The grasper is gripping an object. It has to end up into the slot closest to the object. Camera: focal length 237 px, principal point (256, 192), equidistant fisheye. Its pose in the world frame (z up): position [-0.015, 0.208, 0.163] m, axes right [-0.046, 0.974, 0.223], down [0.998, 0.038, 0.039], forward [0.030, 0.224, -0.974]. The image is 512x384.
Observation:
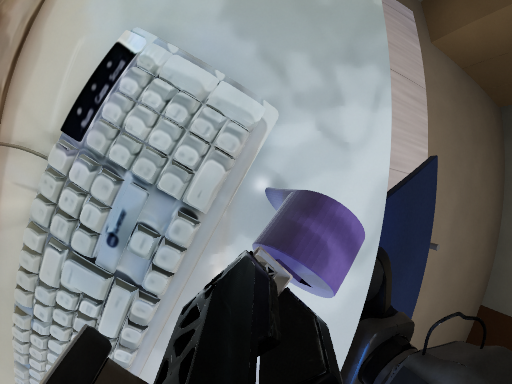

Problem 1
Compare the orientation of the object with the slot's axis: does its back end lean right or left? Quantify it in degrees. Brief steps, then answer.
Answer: Leading end at (273, 261)
10 mm back along its center line: (260, 277)
If it were straight, that would be at (260, 277)
The difference has a component of 0.7 px left
At about 2.14 px/mm, that's 0.7 / 2.14 = 0.3 mm
Its back end leans asin(0.3 / 10) = 2° that way, so its leading end points right
So: 2° left

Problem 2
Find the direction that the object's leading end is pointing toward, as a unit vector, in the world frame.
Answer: [-0.70, 0.65, -0.29]

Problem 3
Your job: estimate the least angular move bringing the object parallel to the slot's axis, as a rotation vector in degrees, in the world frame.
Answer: [0, 0, 2]

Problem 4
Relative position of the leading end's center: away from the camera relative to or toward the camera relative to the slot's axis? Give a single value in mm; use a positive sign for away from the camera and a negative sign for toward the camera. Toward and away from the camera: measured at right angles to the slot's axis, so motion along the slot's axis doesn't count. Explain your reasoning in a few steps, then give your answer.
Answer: Leading end at (273, 261), slot at (291, 273)
Gap along the axis ≈ 0.6 mm
Pushed straight in, it lands at (273, 259)
Its miss has a component of 1.1 px toward the camera
Scale that way ≈ 0.46 px/mm
Offset = 1.1 / 0.46 = 2.4 mm
So: -2.4

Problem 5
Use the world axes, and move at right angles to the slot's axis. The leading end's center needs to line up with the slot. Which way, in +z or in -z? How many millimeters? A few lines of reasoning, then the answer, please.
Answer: Move right ≈ 10.7 mm, along [0.47, 0.75, 0.46]
Move away from the camera ≈ 2.4 mm, along [0.50, 0.20, -0.84]
z: 10.7 × 0.46 + 2.4 × -0.84 = 2.9 mm
So: 2.9 mm +z
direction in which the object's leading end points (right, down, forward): [0.61, -0.69, 0.40]
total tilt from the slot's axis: 2°
